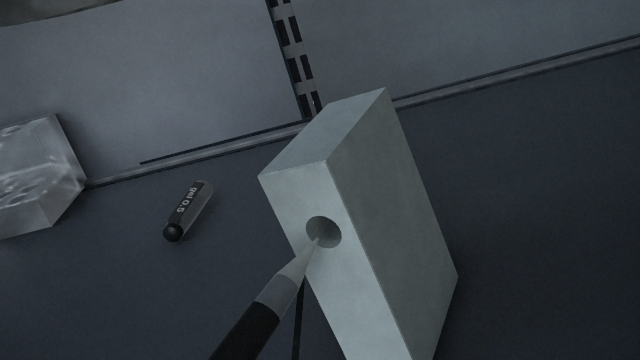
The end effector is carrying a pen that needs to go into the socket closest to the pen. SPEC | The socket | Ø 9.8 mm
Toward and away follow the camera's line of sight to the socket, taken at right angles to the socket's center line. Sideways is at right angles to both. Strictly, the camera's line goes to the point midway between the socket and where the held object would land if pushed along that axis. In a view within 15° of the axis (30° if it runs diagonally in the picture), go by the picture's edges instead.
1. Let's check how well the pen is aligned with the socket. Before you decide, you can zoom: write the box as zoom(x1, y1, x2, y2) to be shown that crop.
zoom(230, 190, 390, 350)
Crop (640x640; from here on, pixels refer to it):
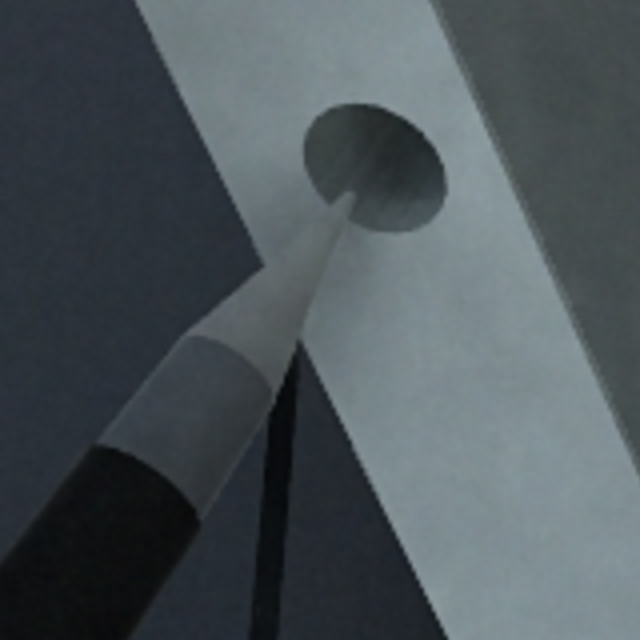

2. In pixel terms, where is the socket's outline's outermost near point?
(407, 119)

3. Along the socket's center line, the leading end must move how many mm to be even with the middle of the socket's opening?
2.7 mm

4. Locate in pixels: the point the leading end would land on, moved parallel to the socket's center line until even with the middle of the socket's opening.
(368, 170)

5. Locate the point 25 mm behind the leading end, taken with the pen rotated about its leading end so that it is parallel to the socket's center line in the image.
(174, 453)

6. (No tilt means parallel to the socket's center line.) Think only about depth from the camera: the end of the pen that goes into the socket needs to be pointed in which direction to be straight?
Away from the camera

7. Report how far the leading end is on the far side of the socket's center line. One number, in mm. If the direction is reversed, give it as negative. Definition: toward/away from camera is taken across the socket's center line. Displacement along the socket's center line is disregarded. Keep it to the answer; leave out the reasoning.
+0.4

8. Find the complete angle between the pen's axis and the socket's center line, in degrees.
17°
